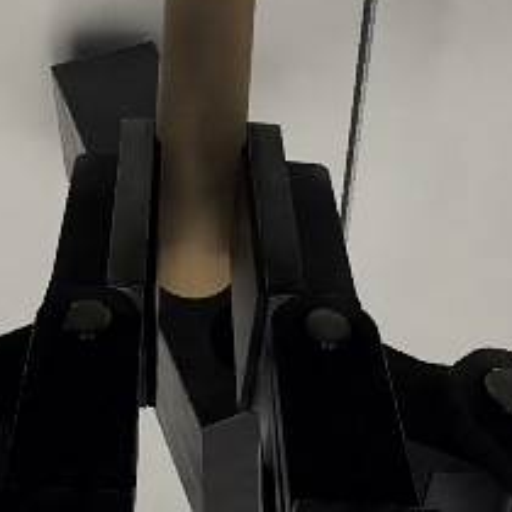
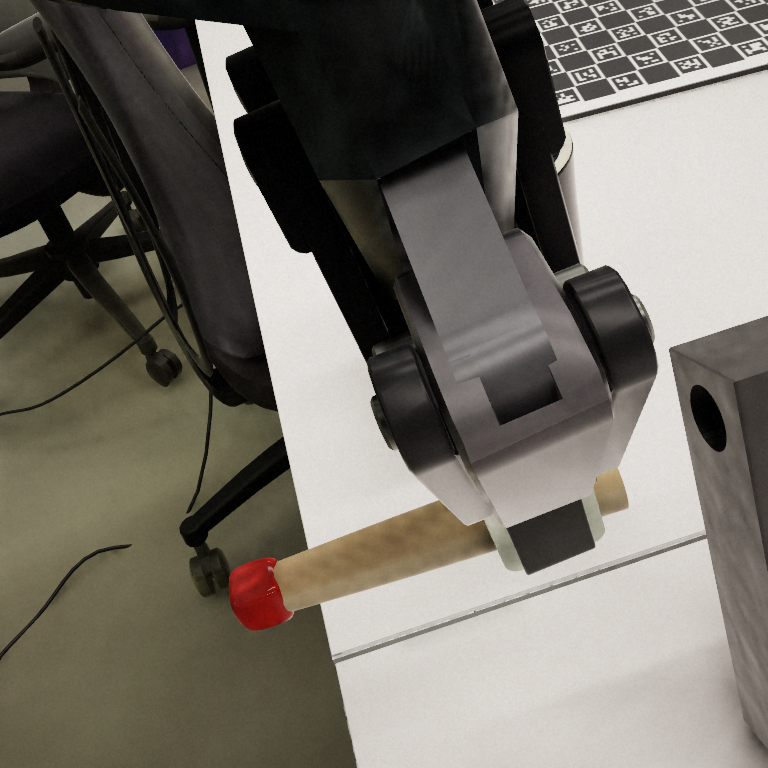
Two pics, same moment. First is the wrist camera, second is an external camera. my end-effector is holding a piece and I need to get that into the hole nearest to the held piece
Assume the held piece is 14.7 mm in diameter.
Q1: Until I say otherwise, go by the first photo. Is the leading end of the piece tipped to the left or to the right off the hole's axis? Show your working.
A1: Leading end at (192, 263)
30 mm back along its center line: (201, 120)
If it were straight, that would be at (188, 131)
The difference has a component of 12.7 px to the right
At about 6.66 px/mm, that's 12.7 / 6.66 = 1.9 mm
Its back end leans asin(1.9 / 30) = 4° that way, so its leading end points to the left
So: Left
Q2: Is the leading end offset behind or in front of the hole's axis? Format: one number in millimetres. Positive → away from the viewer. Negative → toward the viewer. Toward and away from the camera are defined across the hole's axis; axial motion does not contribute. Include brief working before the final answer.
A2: The first photo: leading end at (192, 263), hole at (250, 336)
The second photo: leading end at (614, 474), hole at (707, 418)
Let g be the gap along the axis, d the offset away from the first photo's camera, and s the offset to the right in the first photo
s ≈ -10.4 mm
In the first photo it looks 10.7 mm out along the axis: 0.56 g + 0.83 d + 0.04 s = 10.7
In the second photo it looks 21.1 mm out along the axis: 0.93 g + 0.27 d + 0.23 s = 21.1
Solving: g = 26.6 mm, d = -4.5 mm
So: -4.5
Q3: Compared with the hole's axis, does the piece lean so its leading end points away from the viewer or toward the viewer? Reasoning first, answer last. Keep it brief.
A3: If it were straight, the piece would be seen about 38° from end-on
It's seen about 43° from end-on
Its back end leans 43 - 38 = 5° away from the viewer, so its leading end points toward the viewer
So: Toward
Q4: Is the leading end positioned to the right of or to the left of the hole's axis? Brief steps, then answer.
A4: Leading end at (192, 263), hole at (250, 336)
Gap along the axis ≈ 26.6 mm
Pushed straight in, it lands at (195, 356)
Its miss has a component of 55.8 px to the left
Scale that way ≈ 5.35 px/mm
Offset = 55.8 / 5.35 = 10.4 mm
So: Left
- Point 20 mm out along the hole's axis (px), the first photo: (252, 267)
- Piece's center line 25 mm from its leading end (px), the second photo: (500, 513)
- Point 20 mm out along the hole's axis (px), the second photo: (622, 446)
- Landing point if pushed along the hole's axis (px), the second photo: (734, 435)
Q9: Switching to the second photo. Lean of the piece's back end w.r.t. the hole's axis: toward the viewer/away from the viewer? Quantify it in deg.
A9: 6 deg away
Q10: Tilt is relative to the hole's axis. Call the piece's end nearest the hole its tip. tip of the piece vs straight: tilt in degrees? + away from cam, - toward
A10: -6°
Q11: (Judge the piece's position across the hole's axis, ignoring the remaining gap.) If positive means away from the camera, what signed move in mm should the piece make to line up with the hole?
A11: +10.1 mm
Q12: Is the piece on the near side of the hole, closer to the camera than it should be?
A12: Yes
